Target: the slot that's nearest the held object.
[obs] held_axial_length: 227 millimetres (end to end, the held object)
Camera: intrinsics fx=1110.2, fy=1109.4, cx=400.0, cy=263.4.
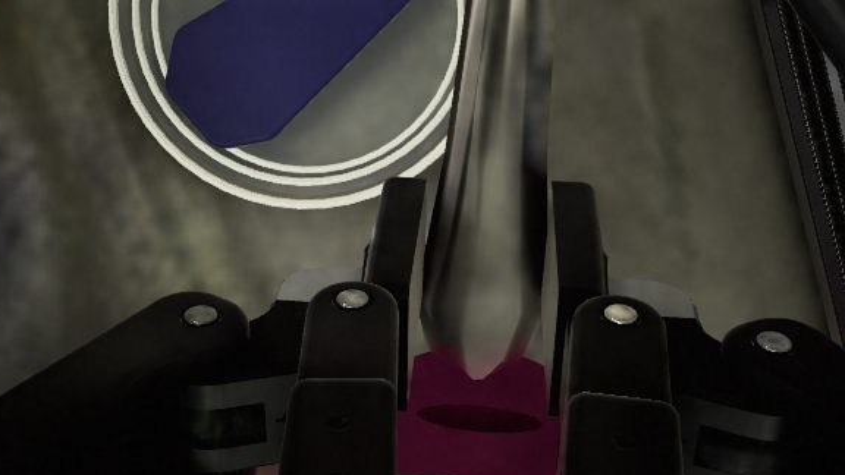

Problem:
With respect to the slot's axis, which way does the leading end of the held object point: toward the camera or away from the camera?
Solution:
away

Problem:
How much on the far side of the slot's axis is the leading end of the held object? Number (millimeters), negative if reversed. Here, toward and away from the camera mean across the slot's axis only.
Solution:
-3.3
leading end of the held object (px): (474, 368)
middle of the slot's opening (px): (479, 418)
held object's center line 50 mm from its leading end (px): (498, 135)
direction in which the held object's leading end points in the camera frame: [-0.03, 0.77, 0.63]
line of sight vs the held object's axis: 46 degrees
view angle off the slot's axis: 49 degrees
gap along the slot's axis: 14.8 mm
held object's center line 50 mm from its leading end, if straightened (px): (501, 120)
